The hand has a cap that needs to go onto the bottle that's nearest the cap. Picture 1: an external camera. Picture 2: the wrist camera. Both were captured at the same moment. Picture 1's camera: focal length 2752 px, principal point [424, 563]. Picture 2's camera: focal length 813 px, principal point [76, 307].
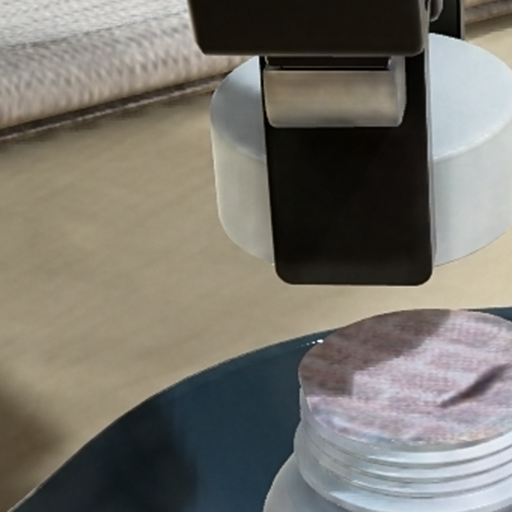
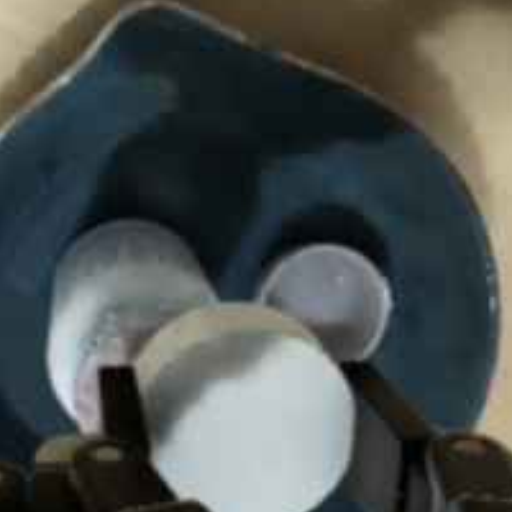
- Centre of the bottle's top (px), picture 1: [423, 371]
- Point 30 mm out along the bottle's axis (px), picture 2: [163, 461]
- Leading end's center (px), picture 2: [229, 400]
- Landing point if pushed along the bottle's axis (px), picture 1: [377, 315]
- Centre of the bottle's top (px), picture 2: [150, 398]
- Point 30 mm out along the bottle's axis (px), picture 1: [416, 185]
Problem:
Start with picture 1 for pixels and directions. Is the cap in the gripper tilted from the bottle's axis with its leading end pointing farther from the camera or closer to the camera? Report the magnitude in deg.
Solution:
0°
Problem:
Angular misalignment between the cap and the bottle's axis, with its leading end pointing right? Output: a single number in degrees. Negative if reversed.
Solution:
+1
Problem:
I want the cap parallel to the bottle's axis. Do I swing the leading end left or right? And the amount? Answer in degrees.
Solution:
Left, 1°
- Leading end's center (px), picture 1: [371, 201]
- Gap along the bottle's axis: 19.1 mm
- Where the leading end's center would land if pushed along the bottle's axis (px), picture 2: [215, 365]
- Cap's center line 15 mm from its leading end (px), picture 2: [243, 431]
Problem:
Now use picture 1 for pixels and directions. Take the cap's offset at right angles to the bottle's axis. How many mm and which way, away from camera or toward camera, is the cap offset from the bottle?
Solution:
15.9 mm away from the camera.
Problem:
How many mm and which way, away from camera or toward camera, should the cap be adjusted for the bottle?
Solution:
15.9 mm toward the camera.
